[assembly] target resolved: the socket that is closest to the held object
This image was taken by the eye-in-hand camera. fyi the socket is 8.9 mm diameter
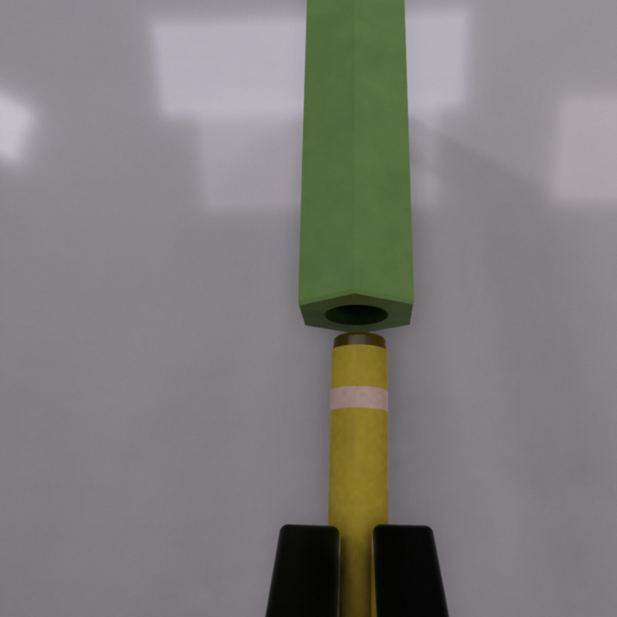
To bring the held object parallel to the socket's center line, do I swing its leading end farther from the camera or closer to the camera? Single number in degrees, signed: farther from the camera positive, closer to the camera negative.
1
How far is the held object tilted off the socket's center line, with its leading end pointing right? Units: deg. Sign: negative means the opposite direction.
1
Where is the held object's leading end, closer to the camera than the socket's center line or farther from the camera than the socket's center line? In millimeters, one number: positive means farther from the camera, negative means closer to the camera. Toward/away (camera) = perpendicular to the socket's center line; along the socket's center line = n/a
2
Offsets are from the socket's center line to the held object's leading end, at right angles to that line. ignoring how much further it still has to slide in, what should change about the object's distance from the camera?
make it closer
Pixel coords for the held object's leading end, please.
(359, 338)
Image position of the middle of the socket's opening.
(356, 315)
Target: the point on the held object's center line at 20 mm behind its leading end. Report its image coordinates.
(358, 483)
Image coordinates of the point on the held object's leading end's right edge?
(385, 338)
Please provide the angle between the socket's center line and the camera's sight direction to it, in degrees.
71
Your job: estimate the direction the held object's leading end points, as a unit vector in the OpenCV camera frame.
[0.03, -0.95, 0.31]
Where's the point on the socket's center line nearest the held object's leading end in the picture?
(356, 333)
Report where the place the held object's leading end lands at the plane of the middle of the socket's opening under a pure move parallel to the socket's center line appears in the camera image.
(359, 320)
